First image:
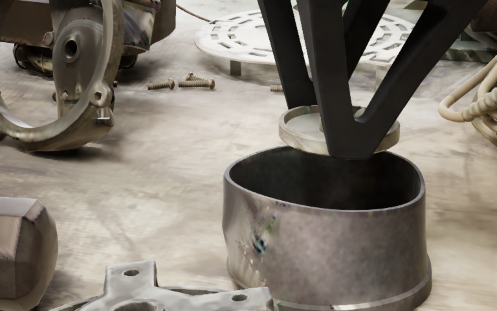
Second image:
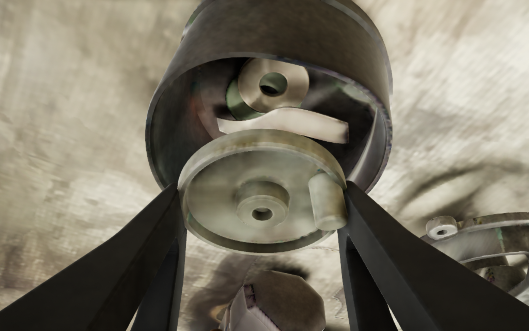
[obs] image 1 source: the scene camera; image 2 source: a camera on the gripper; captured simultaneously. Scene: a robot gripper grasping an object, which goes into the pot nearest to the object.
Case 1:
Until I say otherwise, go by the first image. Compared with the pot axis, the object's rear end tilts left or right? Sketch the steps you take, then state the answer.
Leading end at (337, 137)
10 mm back along its center line: (338, 110)
If it were straight, that would be at (339, 110)
The difference has a component of 0.9 px left
At about 2.8 px/mm, that's 0.9 / 2.8 = 0.3 mm
Its rear end leans asin(0.3 / 10) = 2° that way, so its leading end points right
So: Left

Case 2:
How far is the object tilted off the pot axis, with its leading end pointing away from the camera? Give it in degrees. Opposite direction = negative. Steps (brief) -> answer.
If it were straight, the object would be seen about 71° from end-on
It's seen about 72° from end-on
Its rear end leans 72 - 71 = 1° away from the camera, so its leading end points toward the camera
So: -1

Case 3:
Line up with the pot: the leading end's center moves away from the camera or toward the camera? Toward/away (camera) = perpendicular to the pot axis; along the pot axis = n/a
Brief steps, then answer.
The first image: leading end at (337, 137), pot at (327, 174)
The second image: leading end at (261, 191), pot at (262, 163)
Let g be the gap along the axis, d the offset away from the first image's camera, and s the offset to the right in the first image
s ≈ 2.6 mm
In the first image it looks 13.5 mm out along the axis: 0.94 g + 0.35 d = 13.5
In the second image it looks -0.4 mm across the axis (right is positive): -0.93 d + 0.36 s = -0.4
Solving: g = 13.8 mm, d = 1.4 mm
So: Toward

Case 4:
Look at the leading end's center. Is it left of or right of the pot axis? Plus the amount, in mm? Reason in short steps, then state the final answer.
Leading end at (337, 137), pot at (327, 174)
Gap along the axis ≈ 13.9 mm
Pushed straight in, it lands at (334, 173)
Its miss has a component of 7.1 px right
Scale that way ≈ 2.76 px/mm
Offset = 7.1 / 2.76 = 2.6 mm
So: 2.6 mm right
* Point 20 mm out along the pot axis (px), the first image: (331, 121)
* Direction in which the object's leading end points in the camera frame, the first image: [-0.01, 0.94, 0.33]
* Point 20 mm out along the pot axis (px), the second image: (263, 216)
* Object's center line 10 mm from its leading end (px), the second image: (261, 220)
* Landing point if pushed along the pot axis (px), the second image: (261, 156)
